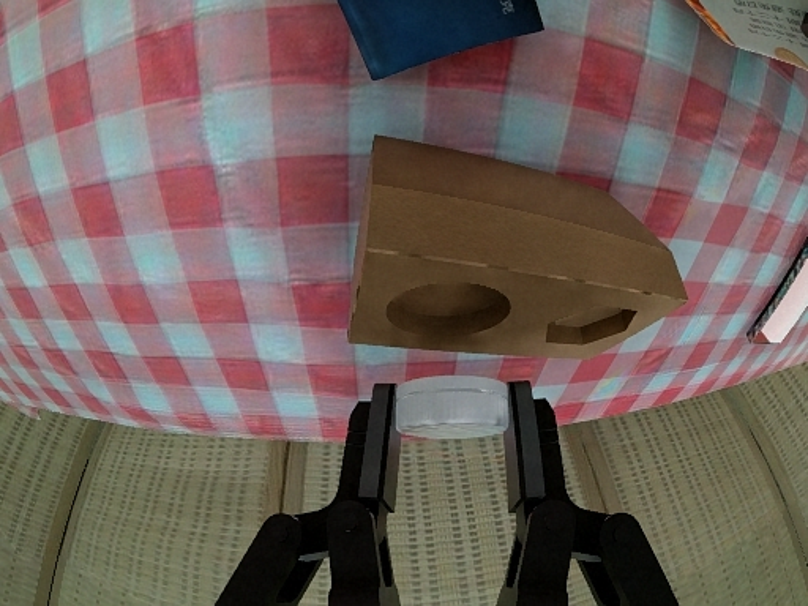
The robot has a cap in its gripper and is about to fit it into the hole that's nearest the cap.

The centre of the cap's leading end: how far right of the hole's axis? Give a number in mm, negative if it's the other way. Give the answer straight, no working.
+0.3
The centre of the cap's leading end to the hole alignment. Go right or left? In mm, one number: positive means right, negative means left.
-0.3
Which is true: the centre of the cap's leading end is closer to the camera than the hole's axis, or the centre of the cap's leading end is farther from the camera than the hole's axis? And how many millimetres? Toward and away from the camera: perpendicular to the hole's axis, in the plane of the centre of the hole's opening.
14.0 mm farther
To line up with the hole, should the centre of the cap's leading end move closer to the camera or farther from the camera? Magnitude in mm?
14.0 mm closer
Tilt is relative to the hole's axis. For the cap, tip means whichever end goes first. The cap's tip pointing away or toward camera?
away
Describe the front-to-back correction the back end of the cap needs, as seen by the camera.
Leaning away from the camera
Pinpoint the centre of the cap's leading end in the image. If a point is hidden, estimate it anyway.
[452, 391]
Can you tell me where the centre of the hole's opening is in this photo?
[448, 313]
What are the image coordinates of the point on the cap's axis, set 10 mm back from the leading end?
[452, 421]
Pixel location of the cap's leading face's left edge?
[396, 391]
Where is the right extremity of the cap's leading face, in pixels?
[507, 389]
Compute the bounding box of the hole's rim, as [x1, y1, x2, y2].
[385, 282, 510, 336]
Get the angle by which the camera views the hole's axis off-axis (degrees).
65
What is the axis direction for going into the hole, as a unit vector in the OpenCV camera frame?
[0.01, -0.89, 0.45]
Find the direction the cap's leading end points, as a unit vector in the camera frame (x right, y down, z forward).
[0.04, -0.88, 0.48]
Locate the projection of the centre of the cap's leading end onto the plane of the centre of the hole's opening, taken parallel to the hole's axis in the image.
[449, 331]
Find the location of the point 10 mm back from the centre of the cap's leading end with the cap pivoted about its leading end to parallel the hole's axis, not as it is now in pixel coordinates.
[452, 421]
